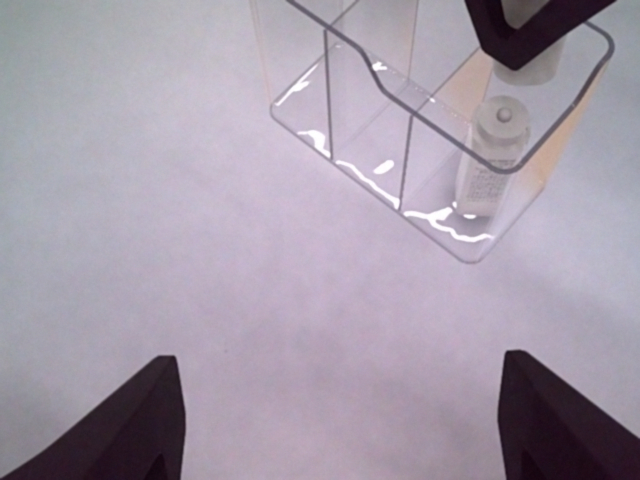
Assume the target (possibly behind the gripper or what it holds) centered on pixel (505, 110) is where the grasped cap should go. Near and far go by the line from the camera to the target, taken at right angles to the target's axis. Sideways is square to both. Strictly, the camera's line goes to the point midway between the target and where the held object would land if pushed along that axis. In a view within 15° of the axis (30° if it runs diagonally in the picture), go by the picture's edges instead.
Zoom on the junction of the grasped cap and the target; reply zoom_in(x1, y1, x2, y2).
zoom_in(480, 10, 630, 160)
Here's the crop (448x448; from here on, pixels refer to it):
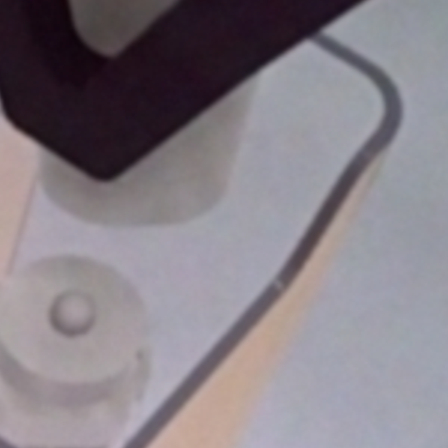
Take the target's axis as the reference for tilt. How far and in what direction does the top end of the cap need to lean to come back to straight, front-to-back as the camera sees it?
3° toward the camera
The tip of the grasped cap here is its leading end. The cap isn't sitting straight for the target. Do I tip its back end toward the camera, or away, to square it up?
Toward
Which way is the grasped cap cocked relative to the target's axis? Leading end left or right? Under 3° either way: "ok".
right
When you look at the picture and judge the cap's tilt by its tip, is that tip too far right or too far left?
The tip is too far right.
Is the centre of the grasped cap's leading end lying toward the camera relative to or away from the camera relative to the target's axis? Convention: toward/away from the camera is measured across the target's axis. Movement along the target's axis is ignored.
away
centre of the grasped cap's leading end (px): (133, 151)
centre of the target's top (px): (77, 300)
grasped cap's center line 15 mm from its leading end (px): (150, 59)
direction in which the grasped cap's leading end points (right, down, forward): [0.11, 0.48, 0.87]
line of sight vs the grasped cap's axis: 42°
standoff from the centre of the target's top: 21.6 mm
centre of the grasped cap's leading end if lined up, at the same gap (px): (112, 196)
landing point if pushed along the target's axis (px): (97, 257)
